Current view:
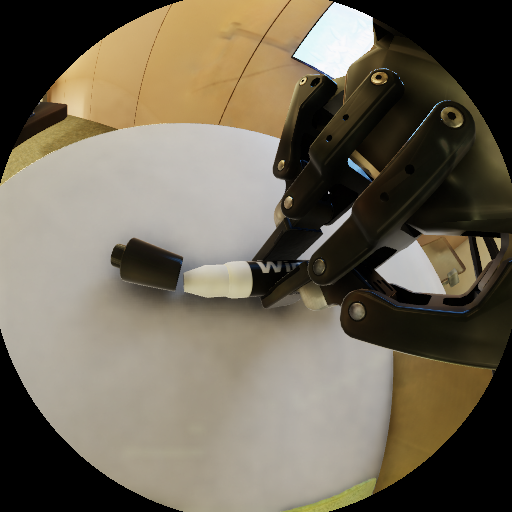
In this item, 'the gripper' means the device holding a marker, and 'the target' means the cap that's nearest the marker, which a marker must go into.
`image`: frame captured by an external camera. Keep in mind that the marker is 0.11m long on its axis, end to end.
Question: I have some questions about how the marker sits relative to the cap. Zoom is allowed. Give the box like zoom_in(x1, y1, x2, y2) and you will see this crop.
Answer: zoom_in(130, 220, 280, 370)
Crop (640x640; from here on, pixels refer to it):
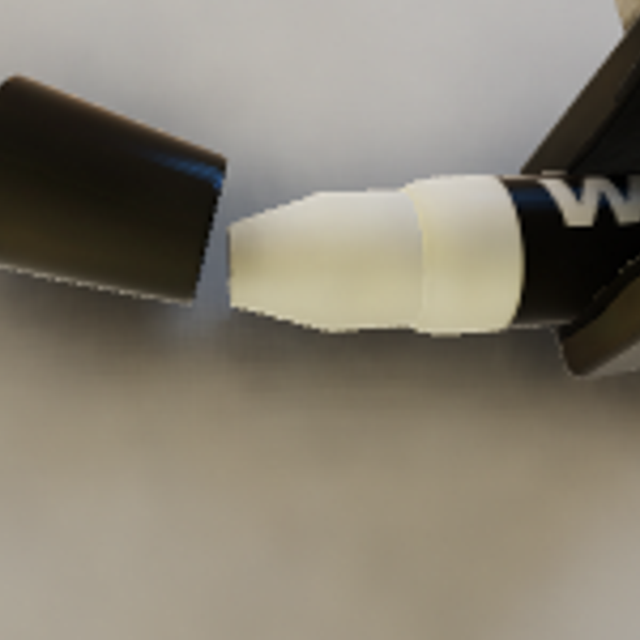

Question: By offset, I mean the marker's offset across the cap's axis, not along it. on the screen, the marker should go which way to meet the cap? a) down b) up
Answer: b

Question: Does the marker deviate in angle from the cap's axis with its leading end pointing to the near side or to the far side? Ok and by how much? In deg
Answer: 3° to the near side

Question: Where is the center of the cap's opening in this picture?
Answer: (206, 230)

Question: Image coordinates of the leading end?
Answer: (229, 265)

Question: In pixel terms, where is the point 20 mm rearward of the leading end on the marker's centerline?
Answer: (416, 257)

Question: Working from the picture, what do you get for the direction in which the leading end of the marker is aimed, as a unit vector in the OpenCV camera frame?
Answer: [-0.90, 0.00, -0.43]

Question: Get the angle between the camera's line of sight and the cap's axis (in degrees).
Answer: 89

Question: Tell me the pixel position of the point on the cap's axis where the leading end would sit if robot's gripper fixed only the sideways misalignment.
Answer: (236, 238)

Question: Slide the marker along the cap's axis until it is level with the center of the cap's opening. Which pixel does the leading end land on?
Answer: (200, 257)
